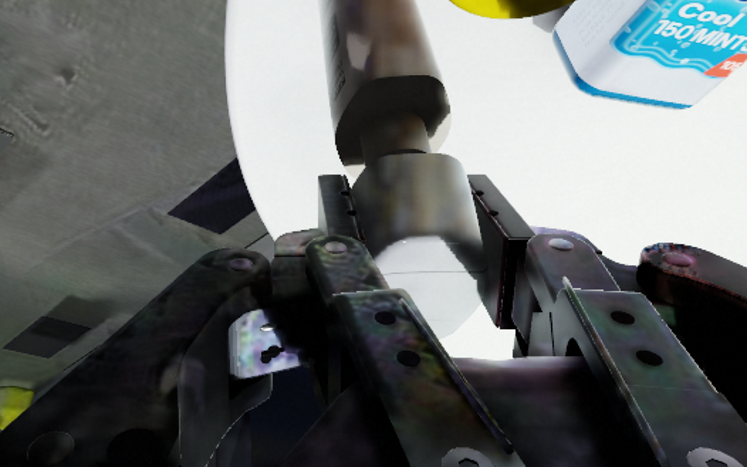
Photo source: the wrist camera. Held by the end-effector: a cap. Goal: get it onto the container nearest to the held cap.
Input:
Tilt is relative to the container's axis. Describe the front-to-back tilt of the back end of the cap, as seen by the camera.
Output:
Leaning toward the camera
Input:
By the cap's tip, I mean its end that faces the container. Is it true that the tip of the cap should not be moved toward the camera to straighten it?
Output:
No
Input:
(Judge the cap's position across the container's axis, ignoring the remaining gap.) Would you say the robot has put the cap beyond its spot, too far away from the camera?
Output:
No
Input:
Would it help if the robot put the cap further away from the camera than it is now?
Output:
Yes
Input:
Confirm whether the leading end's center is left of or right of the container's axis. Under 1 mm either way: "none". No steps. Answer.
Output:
left
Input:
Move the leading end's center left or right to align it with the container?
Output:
right
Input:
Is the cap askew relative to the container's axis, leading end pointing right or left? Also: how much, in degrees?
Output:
right, 1 deg
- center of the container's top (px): (401, 169)
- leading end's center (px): (404, 214)
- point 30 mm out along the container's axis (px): (424, 272)
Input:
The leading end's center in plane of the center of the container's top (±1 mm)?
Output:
no
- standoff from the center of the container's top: 14.9 mm
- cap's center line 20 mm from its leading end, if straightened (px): (420, 289)
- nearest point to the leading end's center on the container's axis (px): (412, 217)
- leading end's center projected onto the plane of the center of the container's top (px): (394, 166)
